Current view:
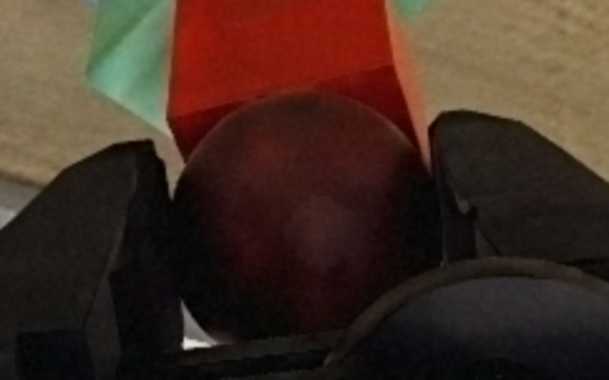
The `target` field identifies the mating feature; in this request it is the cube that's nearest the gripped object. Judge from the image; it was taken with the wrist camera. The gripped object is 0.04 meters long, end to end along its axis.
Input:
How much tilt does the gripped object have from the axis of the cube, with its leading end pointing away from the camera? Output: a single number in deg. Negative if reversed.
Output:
4

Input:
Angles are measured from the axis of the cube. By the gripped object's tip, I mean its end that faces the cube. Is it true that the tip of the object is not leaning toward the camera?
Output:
Yes
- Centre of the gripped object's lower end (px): [302, 183]
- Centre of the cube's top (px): [307, 175]
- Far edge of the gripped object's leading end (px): [307, 271]
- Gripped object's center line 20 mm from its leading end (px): [309, 296]
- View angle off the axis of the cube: 42°
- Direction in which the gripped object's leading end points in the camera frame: [-0.07, -0.55, 0.83]
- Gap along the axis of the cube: 1.6 mm
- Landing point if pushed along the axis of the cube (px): [302, 175]
